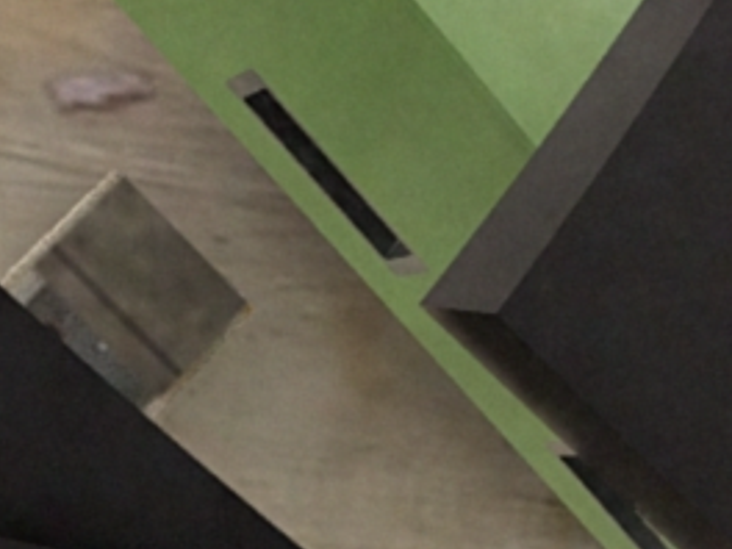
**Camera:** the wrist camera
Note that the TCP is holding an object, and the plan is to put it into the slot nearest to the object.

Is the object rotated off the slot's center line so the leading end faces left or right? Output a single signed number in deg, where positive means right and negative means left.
1
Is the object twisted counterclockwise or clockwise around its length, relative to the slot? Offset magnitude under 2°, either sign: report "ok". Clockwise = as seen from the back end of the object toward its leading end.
counterclockwise
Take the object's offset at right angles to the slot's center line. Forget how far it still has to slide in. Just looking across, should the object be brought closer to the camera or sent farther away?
closer
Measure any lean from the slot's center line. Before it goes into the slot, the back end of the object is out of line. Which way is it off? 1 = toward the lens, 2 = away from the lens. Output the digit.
2
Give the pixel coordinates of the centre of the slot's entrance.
(328, 177)
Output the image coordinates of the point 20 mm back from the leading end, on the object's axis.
(83, 344)
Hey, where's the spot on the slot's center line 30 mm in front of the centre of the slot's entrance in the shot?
(187, 341)
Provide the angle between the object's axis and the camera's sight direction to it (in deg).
72°
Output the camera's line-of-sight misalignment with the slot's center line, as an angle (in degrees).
61°
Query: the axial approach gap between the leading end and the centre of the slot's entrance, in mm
15.9 mm
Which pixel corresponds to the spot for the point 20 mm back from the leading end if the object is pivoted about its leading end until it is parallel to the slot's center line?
(87, 344)
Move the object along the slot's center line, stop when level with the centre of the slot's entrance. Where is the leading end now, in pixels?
(254, 161)
